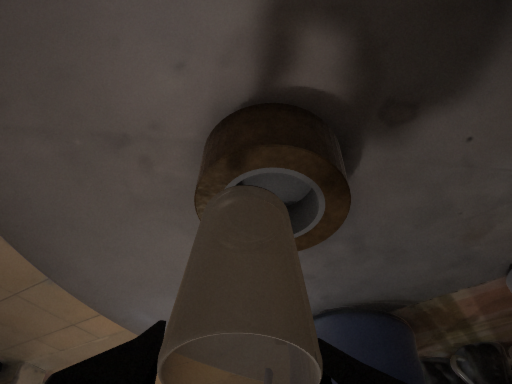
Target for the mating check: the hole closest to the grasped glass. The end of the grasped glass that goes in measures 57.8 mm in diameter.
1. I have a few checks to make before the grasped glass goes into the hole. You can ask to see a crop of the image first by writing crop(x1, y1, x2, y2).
crop(70, 74, 380, 384)
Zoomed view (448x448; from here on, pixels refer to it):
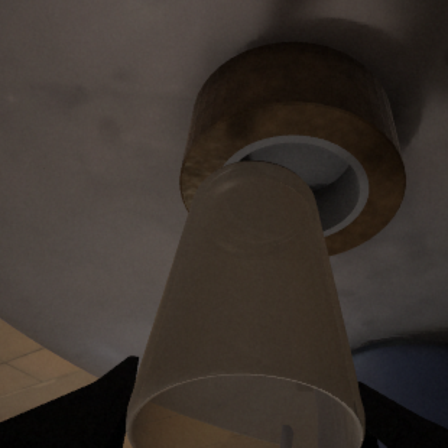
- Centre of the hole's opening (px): [292, 193]
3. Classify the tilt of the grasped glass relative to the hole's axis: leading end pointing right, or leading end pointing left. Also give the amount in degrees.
1 deg left
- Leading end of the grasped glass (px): [254, 207]
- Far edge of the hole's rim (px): [289, 236]
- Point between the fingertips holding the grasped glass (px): [244, 386]
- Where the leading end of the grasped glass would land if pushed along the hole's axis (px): [255, 199]
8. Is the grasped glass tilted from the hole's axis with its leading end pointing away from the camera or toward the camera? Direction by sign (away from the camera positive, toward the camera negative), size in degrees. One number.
7
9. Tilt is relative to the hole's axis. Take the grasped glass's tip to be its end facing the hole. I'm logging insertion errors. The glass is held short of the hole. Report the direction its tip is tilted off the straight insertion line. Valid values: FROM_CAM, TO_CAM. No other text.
FROM_CAM
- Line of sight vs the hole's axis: 46 deg
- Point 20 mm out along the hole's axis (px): [292, 229]
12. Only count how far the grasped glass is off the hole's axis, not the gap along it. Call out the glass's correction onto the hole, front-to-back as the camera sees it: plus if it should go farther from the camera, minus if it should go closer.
-4 mm
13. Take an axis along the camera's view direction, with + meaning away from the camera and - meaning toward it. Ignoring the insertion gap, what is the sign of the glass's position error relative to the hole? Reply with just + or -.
+
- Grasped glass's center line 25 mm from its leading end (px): [252, 248]
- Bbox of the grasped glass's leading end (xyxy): [194, 158, 314, 249]
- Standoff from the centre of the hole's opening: 5 mm
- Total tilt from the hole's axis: 7 deg
